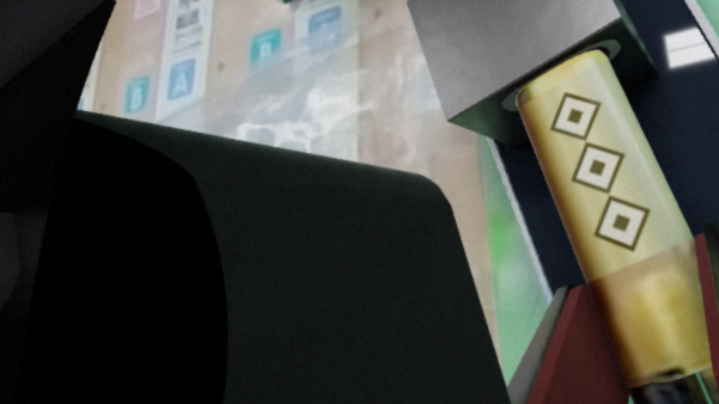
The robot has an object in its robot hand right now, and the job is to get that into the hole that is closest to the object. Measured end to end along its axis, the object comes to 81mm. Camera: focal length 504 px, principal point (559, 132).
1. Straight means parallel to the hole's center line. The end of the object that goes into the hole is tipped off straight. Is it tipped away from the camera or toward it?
toward

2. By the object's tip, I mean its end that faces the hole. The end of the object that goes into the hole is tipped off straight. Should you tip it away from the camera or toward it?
away

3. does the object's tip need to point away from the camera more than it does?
yes

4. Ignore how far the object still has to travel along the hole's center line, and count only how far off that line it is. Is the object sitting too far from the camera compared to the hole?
No
